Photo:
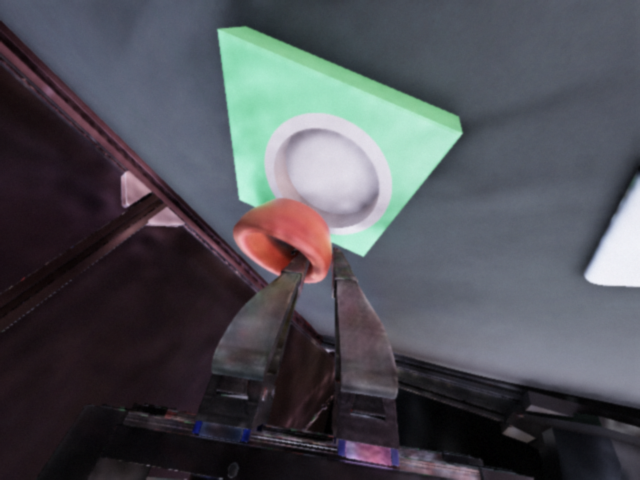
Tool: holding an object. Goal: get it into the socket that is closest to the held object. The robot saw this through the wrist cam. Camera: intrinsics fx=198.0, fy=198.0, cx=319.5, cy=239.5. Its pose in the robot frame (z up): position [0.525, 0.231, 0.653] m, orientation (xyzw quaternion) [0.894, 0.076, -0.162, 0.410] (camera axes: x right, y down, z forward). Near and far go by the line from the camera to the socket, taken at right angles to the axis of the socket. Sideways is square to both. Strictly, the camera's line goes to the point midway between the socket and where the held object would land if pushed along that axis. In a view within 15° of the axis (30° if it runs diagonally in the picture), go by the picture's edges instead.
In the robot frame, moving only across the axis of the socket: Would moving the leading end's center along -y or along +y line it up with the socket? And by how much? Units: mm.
+y, 30.7 mm
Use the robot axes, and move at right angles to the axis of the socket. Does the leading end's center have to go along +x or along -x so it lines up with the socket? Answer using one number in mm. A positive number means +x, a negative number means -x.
+16.6
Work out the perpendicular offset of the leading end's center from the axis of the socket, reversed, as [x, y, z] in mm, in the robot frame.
[16.6, 30.7, 0.0]
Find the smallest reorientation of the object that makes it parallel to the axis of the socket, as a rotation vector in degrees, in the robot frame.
[-6, 0, 0]
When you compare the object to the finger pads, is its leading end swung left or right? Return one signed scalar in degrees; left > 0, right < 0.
-14
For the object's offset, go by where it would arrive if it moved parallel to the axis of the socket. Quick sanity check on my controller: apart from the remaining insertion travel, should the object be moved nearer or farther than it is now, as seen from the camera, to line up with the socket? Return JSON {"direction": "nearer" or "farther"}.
{"direction": "nearer"}
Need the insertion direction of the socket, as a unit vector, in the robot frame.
[0.00, 0.00, -1.00]
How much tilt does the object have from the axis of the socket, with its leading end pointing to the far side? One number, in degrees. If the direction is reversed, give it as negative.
-5
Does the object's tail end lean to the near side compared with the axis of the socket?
no
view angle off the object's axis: 57°
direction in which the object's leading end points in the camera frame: [0.35, -0.77, 0.53]
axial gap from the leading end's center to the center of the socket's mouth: 10.0 mm
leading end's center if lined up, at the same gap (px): [317, 196]
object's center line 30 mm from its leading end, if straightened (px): [278, 253]
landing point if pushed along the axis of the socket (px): [302, 216]
